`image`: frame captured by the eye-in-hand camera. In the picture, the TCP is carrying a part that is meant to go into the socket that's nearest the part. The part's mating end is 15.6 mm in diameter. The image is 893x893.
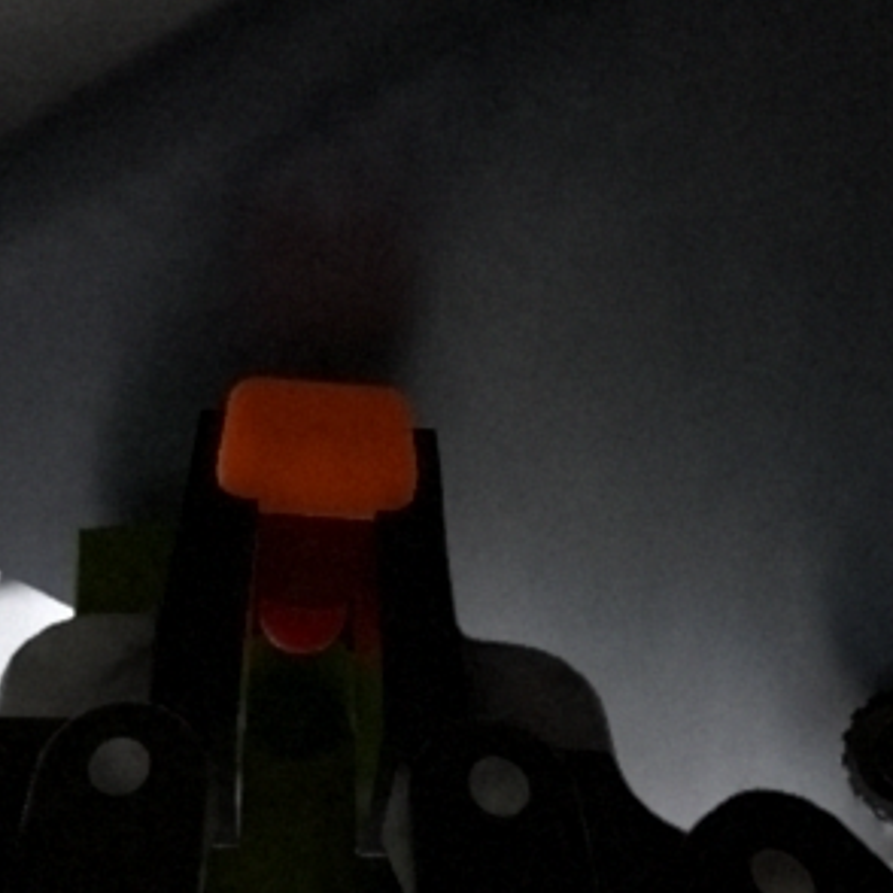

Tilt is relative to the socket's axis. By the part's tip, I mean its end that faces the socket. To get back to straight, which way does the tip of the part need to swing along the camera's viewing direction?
Away from the camera
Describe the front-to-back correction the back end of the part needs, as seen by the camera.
Leaning toward the camera
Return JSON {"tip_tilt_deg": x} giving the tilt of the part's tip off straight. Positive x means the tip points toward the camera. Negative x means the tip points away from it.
{"tip_tilt_deg": 22}
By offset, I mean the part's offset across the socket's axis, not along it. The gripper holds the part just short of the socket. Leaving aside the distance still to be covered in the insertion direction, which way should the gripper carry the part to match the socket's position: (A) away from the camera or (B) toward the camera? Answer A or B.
B
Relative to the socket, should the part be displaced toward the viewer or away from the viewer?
Toward the viewer
